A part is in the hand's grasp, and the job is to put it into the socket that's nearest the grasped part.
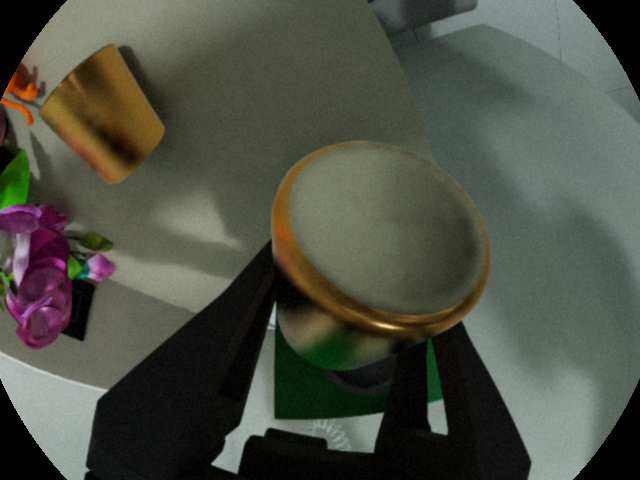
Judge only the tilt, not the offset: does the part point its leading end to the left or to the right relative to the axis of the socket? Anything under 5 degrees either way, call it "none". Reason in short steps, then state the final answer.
Leading end at [340, 307]
50 mm back along its center line: [379, 243]
If it were straight, that would be at [381, 241]
The difference has a component of 2.6 px to the left
At about 4.03 px/mm, that's 2.6 / 4.03 = 0.6 mm
Its tail end leans asin(0.6 / 50) = 1° that way, so its leading end points to the right
=> none

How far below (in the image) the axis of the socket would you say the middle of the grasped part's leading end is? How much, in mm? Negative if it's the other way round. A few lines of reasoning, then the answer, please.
Leading end at [340, 307], socket at [371, 339]
Gap along the axis ≈ 31.1 mm
Pushed straight in, it lands at [329, 324]
Its miss has a component of 15.1 px toward the top of the picture
Scale that way ≈ 1.8 px/mm
Offset = 15.1 / 1.8 = 8.4 mm
=> -8.4

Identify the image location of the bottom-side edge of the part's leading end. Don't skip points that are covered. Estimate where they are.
[342, 370]

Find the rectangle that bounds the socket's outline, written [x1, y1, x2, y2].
[321, 293, 415, 388]

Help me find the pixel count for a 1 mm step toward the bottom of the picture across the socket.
1.8

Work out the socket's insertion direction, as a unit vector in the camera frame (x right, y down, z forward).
[-0.11, 0.55, 0.83]

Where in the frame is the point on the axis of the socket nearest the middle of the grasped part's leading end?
[394, 325]
